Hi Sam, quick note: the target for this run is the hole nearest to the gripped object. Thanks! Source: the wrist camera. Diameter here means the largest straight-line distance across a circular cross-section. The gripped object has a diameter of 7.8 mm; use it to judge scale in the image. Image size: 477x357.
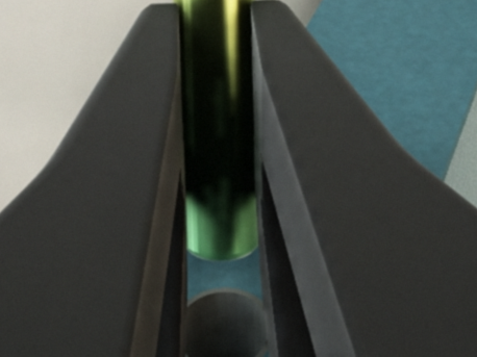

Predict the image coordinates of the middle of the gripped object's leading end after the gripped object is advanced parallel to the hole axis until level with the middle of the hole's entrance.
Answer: [227, 332]
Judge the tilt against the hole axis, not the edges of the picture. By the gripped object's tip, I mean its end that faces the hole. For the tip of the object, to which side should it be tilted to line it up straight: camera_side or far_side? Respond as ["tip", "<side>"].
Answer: ["tip", "far_side"]
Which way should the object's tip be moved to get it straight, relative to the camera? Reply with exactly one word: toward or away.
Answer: away
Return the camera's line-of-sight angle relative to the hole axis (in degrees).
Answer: 39.5°
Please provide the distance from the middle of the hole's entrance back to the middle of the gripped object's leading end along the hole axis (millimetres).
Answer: 11.8 mm
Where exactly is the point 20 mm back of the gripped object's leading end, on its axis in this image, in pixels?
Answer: [216, 55]
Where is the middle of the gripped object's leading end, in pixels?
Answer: [222, 249]
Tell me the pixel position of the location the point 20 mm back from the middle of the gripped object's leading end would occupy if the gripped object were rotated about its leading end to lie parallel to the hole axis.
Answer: [212, 88]
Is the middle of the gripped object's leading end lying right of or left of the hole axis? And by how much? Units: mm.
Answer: Right, 0.4 mm
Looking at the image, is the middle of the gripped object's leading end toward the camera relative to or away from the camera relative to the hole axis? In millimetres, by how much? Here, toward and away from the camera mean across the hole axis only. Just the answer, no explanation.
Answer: Toward, 0.4 mm
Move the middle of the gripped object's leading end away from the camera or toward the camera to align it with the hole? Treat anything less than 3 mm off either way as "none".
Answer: none
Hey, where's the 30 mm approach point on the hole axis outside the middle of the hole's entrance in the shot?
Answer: [208, 101]
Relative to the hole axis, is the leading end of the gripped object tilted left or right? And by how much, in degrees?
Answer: Left, 1.4°
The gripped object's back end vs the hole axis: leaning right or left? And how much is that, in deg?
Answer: Right, 1.4°
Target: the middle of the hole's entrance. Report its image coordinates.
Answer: [222, 329]
